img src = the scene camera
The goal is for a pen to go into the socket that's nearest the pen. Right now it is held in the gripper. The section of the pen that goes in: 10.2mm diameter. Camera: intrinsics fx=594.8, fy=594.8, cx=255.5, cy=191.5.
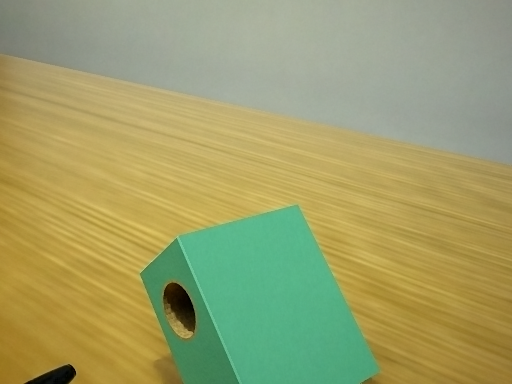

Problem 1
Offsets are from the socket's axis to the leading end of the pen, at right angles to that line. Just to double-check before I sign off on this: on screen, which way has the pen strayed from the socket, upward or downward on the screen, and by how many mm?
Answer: Downward, 5 mm
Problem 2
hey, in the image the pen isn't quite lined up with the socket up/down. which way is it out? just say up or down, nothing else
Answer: down
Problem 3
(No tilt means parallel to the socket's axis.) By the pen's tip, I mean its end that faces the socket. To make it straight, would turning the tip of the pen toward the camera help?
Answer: Yes
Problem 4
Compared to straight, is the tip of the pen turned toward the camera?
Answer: No
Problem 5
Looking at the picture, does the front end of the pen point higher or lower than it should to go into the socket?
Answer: higher
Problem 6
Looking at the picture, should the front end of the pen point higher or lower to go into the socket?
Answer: lower
